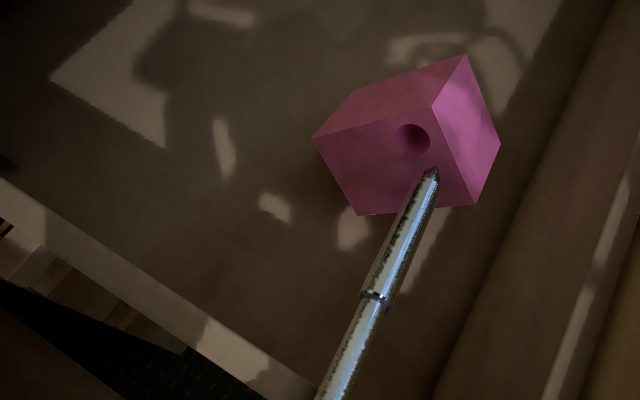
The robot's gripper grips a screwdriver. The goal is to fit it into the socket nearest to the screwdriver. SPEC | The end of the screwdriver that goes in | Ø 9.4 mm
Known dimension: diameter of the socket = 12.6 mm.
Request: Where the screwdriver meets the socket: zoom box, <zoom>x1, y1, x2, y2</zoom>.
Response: <zoom>370, 100, 520, 250</zoom>
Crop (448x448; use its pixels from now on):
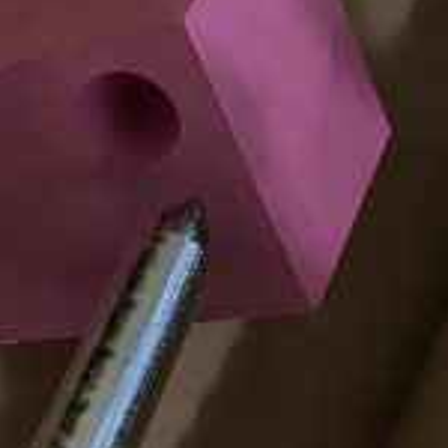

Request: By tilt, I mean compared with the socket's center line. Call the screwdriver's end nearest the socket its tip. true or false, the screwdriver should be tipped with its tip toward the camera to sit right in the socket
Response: false

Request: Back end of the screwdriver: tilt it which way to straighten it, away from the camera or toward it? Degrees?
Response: Toward the camera, 2°

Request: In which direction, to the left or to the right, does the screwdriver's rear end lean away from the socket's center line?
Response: Right

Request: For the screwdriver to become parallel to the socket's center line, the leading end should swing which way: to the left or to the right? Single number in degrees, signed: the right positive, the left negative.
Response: 3

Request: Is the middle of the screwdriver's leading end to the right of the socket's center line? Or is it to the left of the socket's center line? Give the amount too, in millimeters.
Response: Right, 12 mm

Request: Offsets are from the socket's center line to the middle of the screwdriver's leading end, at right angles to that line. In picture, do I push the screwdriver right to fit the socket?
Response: No

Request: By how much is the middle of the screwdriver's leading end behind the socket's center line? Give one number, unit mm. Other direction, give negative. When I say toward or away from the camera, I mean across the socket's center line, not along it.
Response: 2

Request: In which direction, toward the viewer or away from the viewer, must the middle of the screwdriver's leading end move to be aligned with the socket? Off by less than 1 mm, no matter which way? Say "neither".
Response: Toward
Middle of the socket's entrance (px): x=127, y=119
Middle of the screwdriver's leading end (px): x=199, y=198
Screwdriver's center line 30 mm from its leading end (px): x=114, y=383
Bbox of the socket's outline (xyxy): [75, 71, 180, 164]
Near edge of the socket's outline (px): x=148, y=79
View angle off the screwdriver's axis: 42°
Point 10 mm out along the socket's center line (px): x=95, y=167
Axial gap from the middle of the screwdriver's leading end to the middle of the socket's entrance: 4 mm
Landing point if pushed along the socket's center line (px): x=209, y=178
